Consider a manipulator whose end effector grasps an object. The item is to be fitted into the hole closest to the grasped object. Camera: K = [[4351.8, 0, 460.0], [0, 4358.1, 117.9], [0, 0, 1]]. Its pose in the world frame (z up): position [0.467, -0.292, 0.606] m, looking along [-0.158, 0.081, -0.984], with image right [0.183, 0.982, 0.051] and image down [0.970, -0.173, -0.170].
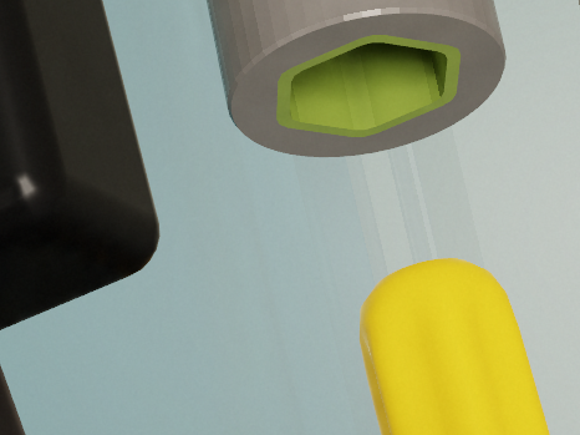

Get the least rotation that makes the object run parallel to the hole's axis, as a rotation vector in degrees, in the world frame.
[1, -6, -3]
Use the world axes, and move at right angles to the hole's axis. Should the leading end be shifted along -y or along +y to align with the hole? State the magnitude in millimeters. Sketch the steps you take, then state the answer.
Move right ≈ -1.4 mm, along [-0.03, 1.00, 0.07]
Move farther from the camera ≈ 1.3 mm, along [0.33, 0.07, -0.94]
y: -1.4 × 1.0 + 1.3 × 0.07 = -1.3 mm
=> -y, 1.3 mm
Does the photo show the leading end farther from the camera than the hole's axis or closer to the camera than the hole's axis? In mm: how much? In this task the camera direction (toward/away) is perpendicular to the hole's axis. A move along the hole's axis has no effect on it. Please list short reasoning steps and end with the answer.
Leading end at (421, 272), hole at (368, 87)
Gap along the axis ≈ 25.0 mm
Pushed straight in, it lands at (379, 78)
Its miss has a component of 5.7 px closer to the camera
Scale that way ≈ 4.28 px/mm
Offset = 5.7 / 4.28 = 1.3 mm
=> closer, 1.3 mm
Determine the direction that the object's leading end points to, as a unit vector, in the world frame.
[-0.97, -0.06, -0.23]
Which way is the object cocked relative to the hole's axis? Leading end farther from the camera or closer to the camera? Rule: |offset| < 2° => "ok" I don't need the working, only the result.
closer
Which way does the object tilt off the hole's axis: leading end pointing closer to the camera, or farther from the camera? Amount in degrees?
closer, 6°
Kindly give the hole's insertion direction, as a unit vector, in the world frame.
[-0.94, 0.00, -0.33]
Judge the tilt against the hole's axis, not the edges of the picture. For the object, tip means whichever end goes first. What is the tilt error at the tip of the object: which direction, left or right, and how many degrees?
Left, 3°
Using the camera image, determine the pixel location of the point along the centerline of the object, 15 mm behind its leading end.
(454, 397)
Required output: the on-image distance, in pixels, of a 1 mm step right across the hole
8.8
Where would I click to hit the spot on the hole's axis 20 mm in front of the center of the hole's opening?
(401, 240)
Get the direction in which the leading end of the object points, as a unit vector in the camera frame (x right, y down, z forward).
[-0.25, -0.89, 0.38]
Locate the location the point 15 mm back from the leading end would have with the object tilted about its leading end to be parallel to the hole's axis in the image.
(447, 393)
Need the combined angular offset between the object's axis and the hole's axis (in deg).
7°
